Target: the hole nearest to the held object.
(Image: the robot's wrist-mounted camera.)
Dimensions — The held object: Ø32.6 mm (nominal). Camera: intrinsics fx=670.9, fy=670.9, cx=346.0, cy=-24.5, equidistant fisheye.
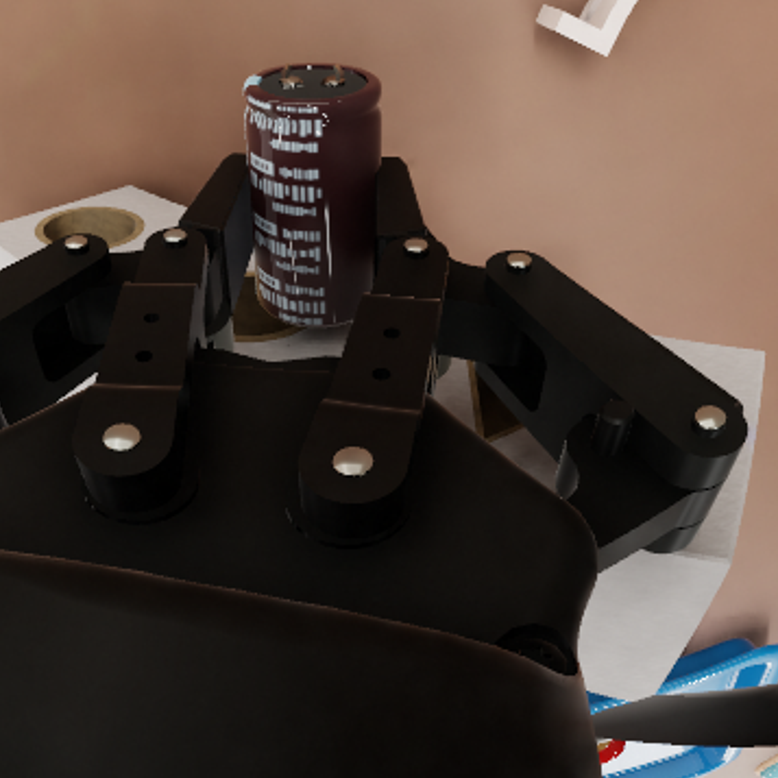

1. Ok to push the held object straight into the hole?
No. Swing the held object's back end 6.1 degrees away from the camera, pivoting on its leading end. Shift the held object 19 mm left and 6 mm away from the camera. Then push it straight in.
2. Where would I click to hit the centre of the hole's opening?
(250, 303)
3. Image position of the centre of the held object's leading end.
(318, 293)
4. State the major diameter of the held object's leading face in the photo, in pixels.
121 px
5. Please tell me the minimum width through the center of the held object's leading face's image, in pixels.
69 px
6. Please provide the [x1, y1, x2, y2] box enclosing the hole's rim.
[189, 275, 311, 336]
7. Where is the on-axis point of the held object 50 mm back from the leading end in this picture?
(313, 122)
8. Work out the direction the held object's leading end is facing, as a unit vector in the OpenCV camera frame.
[0.01, 0.99, 0.15]
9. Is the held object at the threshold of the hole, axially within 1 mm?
no
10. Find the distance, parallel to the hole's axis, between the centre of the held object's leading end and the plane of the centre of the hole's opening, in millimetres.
7 mm
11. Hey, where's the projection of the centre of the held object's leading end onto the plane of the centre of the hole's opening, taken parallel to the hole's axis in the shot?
(318, 313)
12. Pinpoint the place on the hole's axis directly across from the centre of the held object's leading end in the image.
(249, 283)
